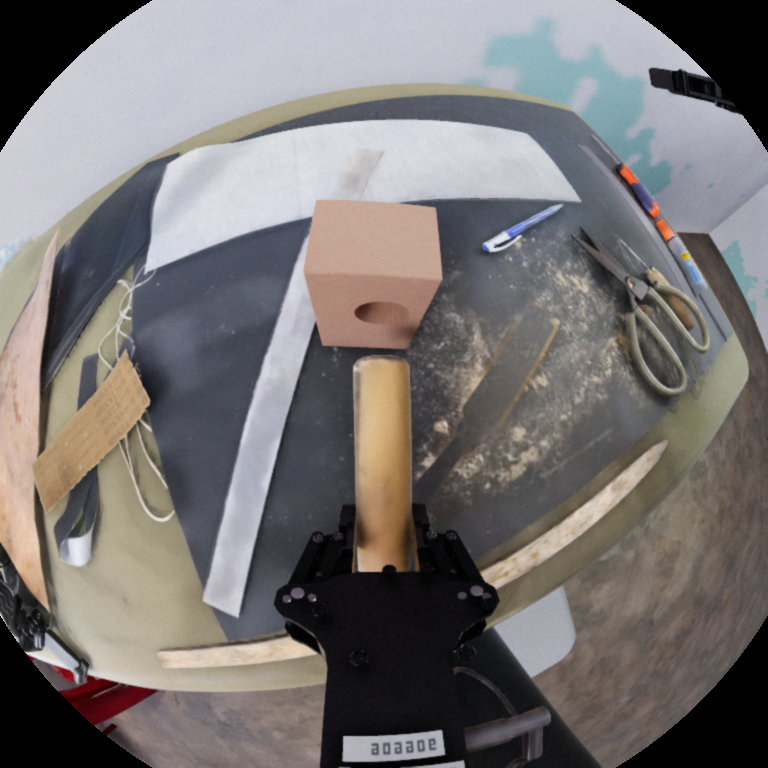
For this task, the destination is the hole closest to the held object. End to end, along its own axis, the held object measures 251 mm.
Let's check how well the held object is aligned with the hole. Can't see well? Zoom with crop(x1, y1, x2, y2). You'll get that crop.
crop(140, 280, 450, 590)
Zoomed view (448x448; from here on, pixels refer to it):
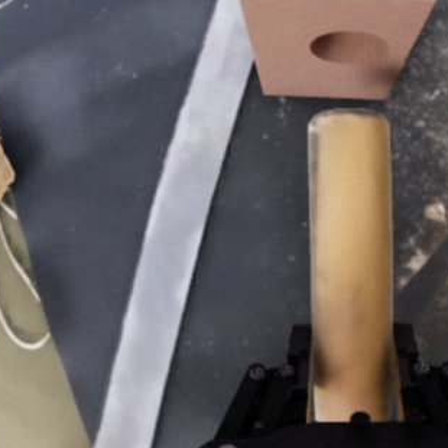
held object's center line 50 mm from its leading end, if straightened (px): (346, 243)
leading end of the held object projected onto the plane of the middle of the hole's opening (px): (350, 48)
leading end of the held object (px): (348, 114)

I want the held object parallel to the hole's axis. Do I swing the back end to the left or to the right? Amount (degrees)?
left, 1.4°
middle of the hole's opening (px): (349, 48)

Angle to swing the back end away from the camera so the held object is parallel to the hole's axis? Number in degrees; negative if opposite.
-4.4

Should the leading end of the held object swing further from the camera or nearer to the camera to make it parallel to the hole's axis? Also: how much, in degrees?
further, 4.4°
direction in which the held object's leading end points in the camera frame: [-0.01, -0.99, 0.14]
